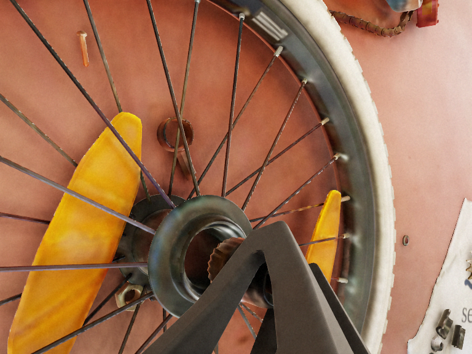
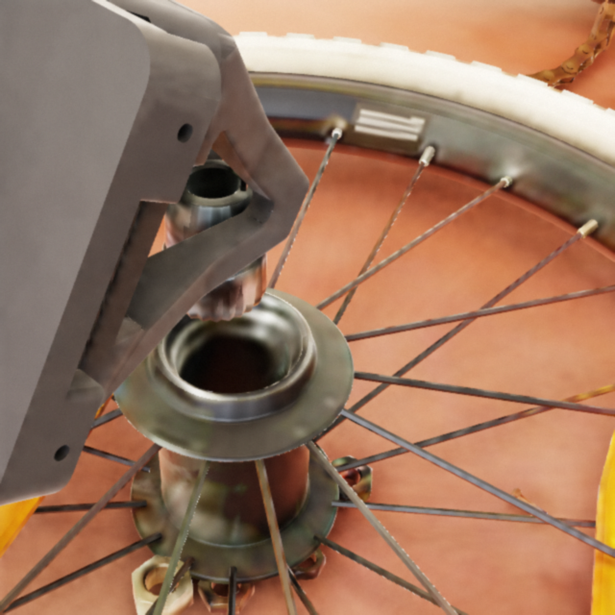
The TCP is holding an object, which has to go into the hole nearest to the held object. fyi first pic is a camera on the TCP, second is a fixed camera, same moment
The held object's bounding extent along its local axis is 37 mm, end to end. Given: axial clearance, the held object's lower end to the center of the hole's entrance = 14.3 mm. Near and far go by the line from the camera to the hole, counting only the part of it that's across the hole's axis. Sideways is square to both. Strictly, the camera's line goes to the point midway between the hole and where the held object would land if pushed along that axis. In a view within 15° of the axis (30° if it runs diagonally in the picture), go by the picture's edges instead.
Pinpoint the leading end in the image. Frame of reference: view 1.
(229, 265)
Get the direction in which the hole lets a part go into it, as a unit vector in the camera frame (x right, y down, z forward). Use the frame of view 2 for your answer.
[-0.04, 0.73, 0.68]
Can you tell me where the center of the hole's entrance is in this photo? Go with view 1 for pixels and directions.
(218, 260)
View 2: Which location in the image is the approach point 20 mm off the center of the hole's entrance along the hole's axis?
(231, 276)
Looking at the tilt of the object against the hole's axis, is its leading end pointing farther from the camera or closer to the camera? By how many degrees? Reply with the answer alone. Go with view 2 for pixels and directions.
closer, 1.0°
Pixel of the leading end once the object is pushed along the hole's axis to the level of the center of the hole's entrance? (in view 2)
(216, 335)
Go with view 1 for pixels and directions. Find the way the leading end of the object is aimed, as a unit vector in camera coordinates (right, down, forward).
[-0.59, 0.03, 0.80]
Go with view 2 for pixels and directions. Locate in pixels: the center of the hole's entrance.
(232, 338)
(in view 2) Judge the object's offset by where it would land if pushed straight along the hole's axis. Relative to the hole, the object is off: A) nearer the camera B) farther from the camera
B
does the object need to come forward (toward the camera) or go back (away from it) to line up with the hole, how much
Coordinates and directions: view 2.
forward, 1.3 mm
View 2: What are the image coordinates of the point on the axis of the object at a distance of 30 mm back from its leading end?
(212, 184)
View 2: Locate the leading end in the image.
(215, 291)
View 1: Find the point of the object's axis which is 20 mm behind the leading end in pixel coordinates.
(260, 275)
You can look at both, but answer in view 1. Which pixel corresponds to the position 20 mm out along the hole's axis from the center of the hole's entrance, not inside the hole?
(245, 269)
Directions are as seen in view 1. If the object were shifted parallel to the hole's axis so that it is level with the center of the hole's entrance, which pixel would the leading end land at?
(211, 259)
